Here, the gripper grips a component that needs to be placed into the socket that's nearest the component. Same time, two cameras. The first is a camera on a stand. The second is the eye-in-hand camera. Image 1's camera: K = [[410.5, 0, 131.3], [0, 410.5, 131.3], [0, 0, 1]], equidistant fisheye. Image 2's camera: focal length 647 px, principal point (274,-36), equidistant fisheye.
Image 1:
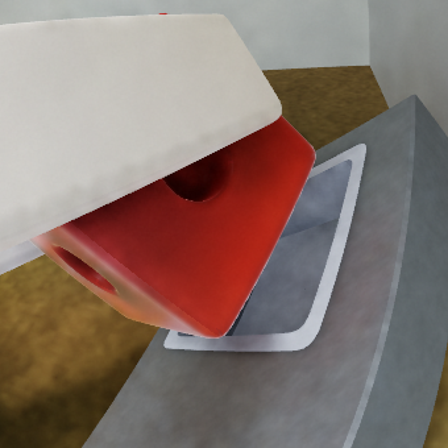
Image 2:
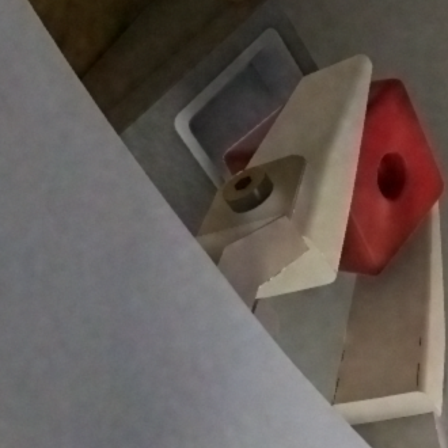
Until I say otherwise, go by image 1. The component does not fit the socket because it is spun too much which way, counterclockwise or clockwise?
clockwise
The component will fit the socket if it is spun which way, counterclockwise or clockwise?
counterclockwise
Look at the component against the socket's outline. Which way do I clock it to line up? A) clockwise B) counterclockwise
B
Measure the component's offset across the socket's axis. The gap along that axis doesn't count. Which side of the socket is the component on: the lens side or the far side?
the lens side
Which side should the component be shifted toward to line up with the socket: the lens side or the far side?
the far side
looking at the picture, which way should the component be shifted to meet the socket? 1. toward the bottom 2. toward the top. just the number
2
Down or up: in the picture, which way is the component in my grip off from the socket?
down
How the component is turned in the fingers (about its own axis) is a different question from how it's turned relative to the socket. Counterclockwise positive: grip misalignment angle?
-8°
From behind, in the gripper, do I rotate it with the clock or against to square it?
against
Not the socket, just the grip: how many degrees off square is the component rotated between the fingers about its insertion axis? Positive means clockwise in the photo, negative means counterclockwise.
8°
